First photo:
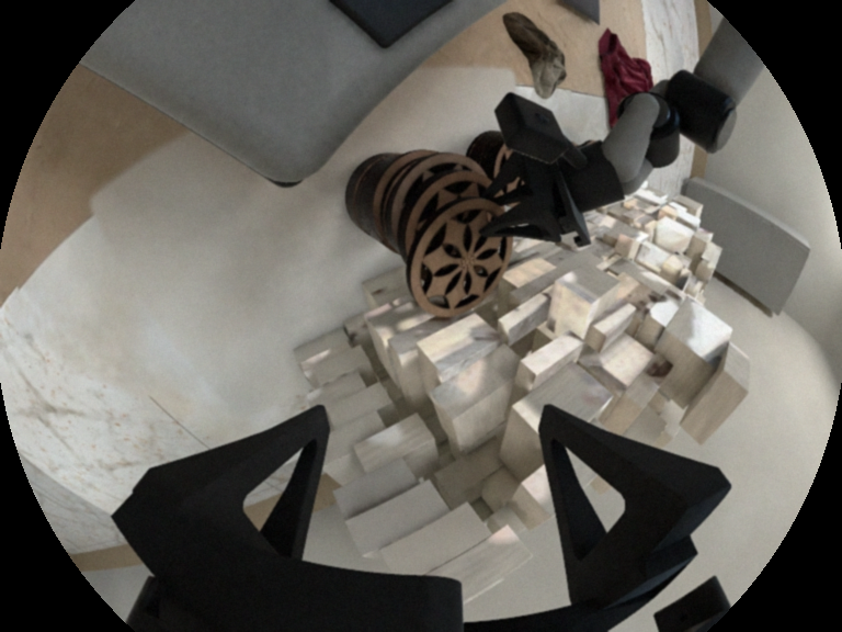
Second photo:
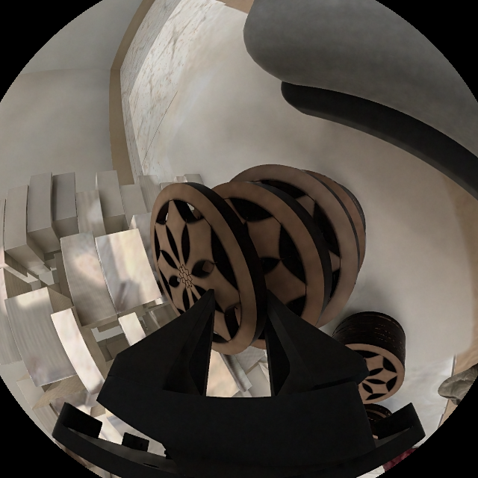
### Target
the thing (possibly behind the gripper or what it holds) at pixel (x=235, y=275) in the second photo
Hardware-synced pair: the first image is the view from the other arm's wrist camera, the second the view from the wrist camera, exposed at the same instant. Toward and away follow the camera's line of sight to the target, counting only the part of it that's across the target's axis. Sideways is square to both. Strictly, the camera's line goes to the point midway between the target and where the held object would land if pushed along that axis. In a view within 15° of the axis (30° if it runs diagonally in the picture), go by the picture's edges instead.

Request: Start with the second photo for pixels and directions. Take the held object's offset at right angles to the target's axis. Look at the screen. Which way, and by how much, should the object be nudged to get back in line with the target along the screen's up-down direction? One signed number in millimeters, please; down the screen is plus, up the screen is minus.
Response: +14 mm
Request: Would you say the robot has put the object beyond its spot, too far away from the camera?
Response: Yes
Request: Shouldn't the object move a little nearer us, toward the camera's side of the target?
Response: Yes
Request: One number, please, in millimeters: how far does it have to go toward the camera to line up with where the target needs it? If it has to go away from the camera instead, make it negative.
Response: +20 mm
